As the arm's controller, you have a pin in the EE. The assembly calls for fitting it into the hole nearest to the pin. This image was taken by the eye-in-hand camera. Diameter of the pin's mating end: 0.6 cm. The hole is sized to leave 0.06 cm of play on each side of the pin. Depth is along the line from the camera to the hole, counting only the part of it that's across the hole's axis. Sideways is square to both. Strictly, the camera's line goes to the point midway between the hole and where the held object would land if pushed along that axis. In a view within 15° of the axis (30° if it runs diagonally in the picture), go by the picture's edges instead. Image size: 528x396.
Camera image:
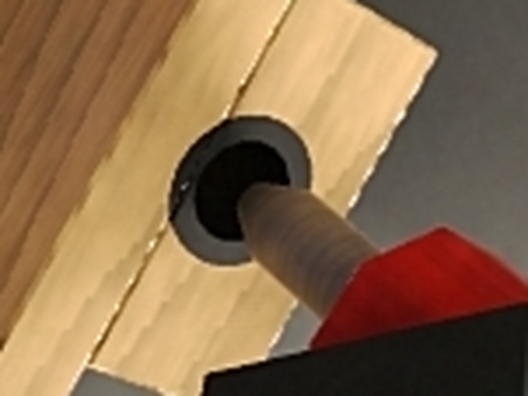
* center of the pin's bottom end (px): (254, 201)
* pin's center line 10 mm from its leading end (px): (335, 271)
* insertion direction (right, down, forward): [-0.62, -0.35, 0.70]
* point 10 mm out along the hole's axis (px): (318, 244)
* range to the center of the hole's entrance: 13.4 cm
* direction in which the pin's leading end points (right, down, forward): [-0.64, -0.46, 0.62]
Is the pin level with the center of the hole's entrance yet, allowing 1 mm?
yes
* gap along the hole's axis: 0.9 mm
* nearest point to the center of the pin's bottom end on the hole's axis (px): (249, 195)
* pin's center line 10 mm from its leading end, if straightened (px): (330, 254)
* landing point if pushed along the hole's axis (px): (247, 196)
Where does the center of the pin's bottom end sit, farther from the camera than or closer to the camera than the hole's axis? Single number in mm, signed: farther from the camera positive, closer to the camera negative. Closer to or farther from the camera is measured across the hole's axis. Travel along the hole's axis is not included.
0.6
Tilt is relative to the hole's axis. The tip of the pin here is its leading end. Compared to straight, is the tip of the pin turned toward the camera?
Yes
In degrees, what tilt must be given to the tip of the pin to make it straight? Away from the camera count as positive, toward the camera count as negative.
+7°
